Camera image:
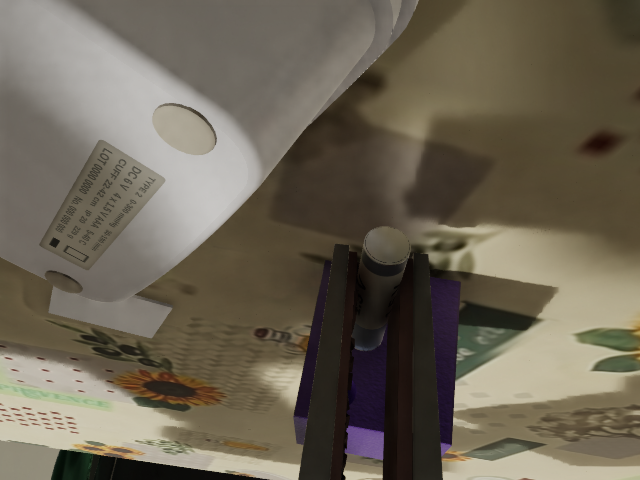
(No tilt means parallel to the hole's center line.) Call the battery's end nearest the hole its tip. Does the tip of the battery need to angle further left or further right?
Further right
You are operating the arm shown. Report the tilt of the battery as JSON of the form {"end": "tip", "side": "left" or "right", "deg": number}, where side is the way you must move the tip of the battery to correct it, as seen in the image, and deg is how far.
{"end": "tip", "side": "right", "deg": 1.9}
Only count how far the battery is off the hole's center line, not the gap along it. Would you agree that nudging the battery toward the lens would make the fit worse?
No
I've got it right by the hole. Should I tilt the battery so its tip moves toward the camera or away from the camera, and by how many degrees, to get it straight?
Tip away from the camera, 4.8°
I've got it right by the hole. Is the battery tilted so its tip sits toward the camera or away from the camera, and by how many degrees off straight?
Tip toward the camera, 4.8°
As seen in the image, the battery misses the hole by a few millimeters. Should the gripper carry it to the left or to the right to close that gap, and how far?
To the left, 4.6 mm
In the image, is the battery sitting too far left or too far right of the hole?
Right
